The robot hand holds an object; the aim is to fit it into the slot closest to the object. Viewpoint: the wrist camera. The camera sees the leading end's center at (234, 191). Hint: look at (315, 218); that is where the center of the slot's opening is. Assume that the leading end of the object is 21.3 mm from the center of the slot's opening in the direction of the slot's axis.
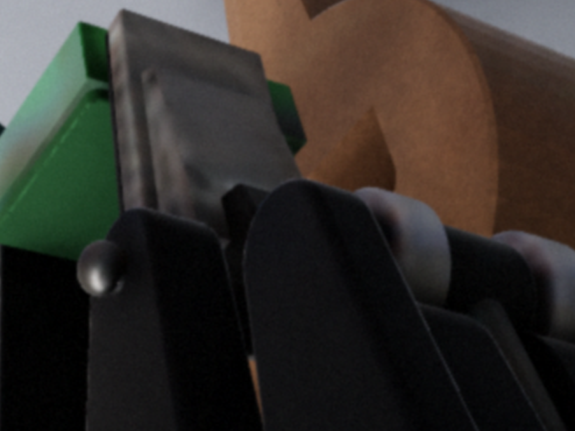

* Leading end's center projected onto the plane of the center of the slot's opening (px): (361, 232)
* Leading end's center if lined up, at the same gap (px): (195, 180)
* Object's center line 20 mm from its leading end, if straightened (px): (105, 150)

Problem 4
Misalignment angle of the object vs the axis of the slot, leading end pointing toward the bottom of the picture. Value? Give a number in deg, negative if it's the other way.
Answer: -3

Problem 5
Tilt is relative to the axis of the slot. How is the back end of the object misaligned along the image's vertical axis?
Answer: Tilted down

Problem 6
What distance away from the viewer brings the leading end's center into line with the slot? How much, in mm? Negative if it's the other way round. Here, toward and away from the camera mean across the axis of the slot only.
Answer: +12.2

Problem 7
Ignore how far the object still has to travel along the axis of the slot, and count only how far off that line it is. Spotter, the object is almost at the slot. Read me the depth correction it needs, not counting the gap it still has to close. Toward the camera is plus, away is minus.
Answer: -12.2 mm

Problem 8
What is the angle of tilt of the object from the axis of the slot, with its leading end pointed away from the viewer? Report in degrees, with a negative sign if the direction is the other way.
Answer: +4

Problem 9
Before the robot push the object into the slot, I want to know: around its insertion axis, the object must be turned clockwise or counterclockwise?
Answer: Counterclockwise

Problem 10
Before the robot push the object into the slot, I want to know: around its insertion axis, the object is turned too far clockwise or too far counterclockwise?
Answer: Too far clockwise
